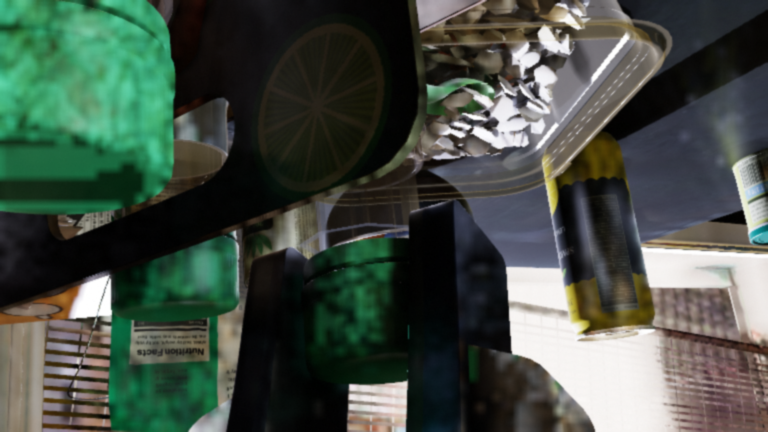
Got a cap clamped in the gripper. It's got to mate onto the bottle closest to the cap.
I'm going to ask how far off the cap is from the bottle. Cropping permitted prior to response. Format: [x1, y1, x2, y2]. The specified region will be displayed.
[220, 170, 450, 400]
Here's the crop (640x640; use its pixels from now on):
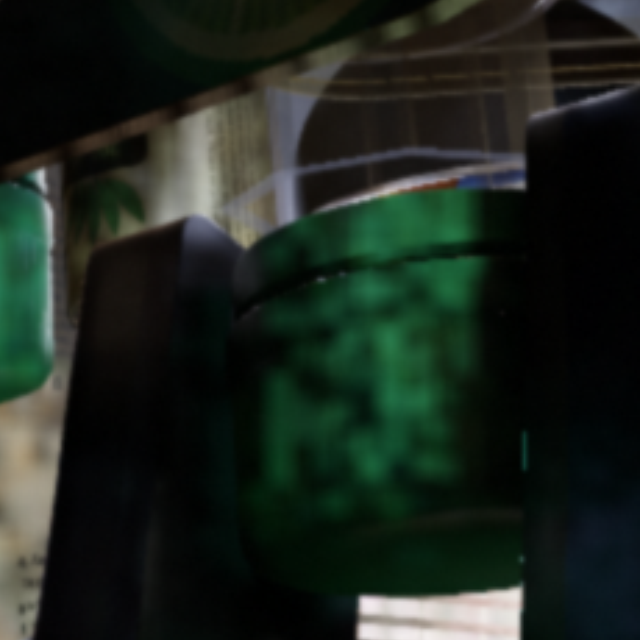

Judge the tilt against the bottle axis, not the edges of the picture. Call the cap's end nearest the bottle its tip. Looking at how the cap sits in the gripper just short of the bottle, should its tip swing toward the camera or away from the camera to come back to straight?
Its tip should swing 7° toward the camera.

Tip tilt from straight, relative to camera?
7° away from the camera.

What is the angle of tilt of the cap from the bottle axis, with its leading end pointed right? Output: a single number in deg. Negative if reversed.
1

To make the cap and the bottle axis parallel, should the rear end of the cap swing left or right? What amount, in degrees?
1° right

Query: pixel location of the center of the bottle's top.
(391,198)

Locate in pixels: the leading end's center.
(439,265)

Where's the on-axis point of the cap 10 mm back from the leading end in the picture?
(452,426)

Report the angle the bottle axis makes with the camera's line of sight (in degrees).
75

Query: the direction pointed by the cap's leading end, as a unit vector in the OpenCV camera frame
[-0.08, -0.91, 0.40]

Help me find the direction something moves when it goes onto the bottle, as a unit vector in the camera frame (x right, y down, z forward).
[-0.10, -0.95, 0.29]

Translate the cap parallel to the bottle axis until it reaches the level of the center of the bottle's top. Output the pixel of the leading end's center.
(432,201)

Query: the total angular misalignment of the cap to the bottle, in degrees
7
